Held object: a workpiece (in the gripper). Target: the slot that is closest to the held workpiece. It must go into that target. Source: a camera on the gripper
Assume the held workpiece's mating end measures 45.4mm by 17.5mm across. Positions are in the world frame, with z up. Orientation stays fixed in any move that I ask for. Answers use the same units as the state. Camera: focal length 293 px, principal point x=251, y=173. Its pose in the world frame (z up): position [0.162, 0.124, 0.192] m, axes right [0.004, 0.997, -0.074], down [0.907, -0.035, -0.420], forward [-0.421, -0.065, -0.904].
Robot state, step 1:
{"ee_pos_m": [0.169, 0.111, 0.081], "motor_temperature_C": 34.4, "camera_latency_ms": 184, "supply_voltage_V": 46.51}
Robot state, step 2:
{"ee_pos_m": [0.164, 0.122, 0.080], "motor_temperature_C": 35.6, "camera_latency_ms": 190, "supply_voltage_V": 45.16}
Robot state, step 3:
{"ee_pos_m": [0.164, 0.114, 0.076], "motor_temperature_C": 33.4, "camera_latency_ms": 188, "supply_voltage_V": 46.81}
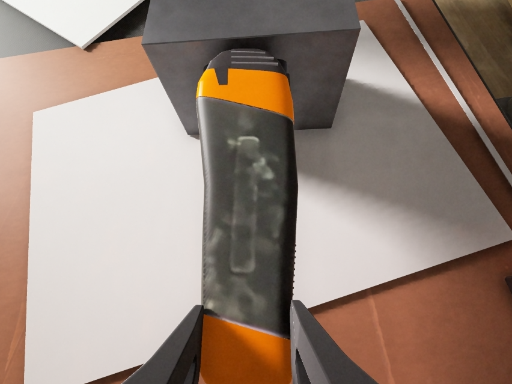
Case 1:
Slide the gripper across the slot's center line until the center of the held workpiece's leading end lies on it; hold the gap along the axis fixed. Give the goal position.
[0.164, 0.113, 0.063]
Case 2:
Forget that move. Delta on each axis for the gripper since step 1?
[-0.005, 0.003, -0.005]
